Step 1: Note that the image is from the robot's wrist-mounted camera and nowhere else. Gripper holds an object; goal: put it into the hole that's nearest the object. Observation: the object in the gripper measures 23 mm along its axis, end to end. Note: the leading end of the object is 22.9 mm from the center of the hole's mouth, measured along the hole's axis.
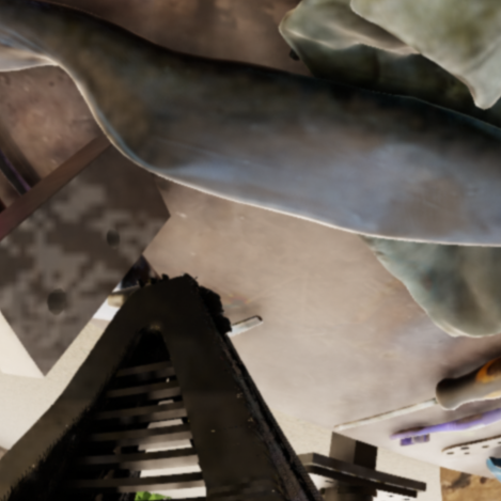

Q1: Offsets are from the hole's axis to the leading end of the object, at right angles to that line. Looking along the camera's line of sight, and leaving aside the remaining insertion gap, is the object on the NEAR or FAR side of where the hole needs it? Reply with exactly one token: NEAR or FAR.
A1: NEAR

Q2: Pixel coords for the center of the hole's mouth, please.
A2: (57, 301)

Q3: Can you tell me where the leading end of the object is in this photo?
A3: (111, 299)

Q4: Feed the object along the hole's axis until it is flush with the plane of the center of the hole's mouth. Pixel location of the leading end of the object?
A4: (48, 301)

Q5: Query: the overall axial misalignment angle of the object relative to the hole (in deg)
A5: 1°
